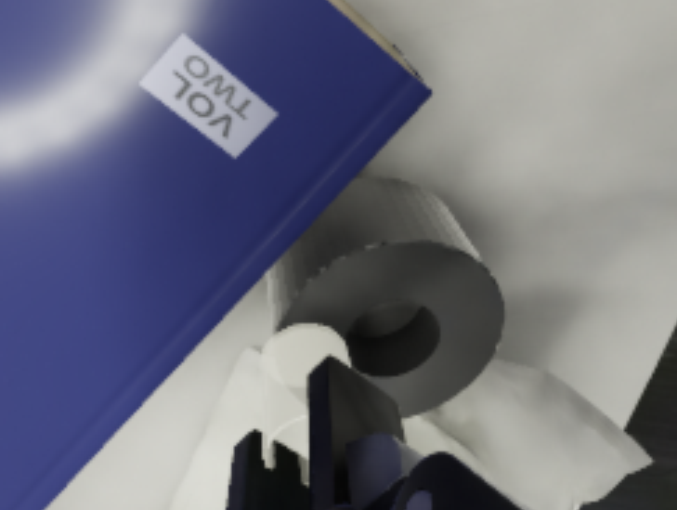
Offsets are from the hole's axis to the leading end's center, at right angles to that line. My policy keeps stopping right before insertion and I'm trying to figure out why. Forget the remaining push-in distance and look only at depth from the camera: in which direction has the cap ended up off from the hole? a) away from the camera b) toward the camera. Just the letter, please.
b

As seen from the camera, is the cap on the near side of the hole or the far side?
near

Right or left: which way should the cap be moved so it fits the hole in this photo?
right

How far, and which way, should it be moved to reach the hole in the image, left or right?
24 mm right
